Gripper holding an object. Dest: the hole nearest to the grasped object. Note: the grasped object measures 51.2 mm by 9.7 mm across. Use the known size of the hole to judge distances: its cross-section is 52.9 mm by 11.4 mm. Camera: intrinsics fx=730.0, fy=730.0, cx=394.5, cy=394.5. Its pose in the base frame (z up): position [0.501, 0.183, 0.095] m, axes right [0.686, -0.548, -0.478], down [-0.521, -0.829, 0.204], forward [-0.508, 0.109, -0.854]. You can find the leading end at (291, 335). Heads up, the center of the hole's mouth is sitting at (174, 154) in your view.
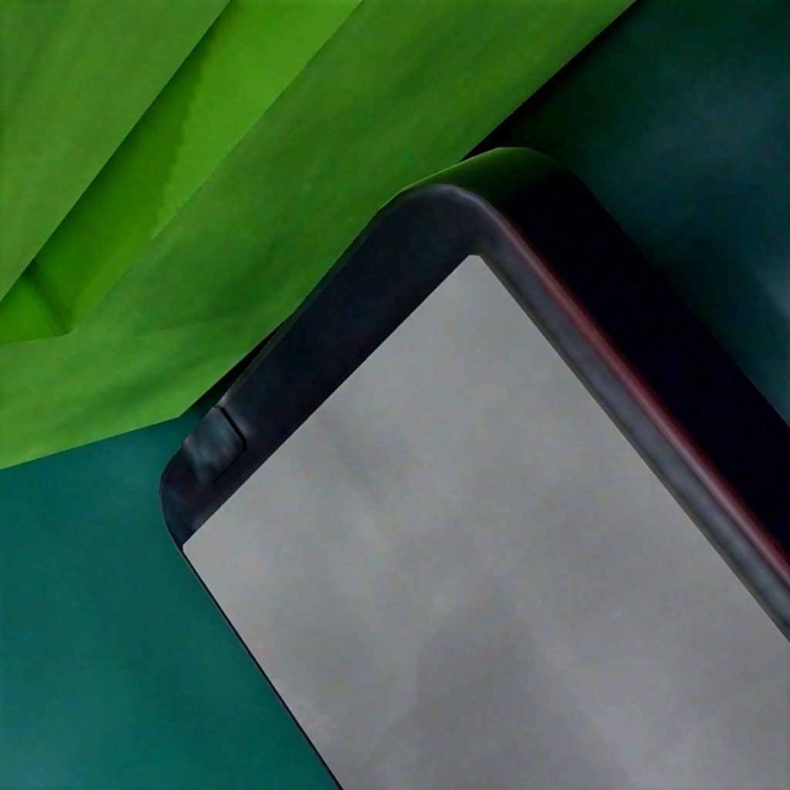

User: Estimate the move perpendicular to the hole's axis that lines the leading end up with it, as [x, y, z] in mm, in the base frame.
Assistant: [3.4, 0.0, 4.8]

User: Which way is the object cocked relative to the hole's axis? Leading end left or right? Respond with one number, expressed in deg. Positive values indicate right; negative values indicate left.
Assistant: -3

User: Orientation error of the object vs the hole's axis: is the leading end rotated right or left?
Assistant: Left

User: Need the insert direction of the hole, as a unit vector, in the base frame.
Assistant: [0.00, 1.00, 0.00]

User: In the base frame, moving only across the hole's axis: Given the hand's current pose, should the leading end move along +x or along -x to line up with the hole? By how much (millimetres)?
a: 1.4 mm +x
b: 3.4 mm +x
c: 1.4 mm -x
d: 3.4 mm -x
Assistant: b

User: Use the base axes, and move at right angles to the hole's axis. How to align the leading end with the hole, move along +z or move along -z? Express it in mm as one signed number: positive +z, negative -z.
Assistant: 4.8

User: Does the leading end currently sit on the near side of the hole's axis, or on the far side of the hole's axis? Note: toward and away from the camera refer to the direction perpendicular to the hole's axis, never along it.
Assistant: Far side

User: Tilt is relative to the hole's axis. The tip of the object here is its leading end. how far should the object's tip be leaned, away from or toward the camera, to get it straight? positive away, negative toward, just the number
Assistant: -2°

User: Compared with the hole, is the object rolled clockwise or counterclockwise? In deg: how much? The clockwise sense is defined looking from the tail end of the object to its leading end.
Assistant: Counterclockwise, 8 deg

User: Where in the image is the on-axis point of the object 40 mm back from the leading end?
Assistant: (587, 736)

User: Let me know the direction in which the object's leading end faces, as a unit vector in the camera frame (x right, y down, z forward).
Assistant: [-0.60, -0.79, 0.14]

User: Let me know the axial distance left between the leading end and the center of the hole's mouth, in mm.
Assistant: 16.0 mm

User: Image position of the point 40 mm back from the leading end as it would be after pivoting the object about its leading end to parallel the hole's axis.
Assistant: (559, 747)

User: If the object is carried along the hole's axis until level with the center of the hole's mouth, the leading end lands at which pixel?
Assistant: (194, 185)
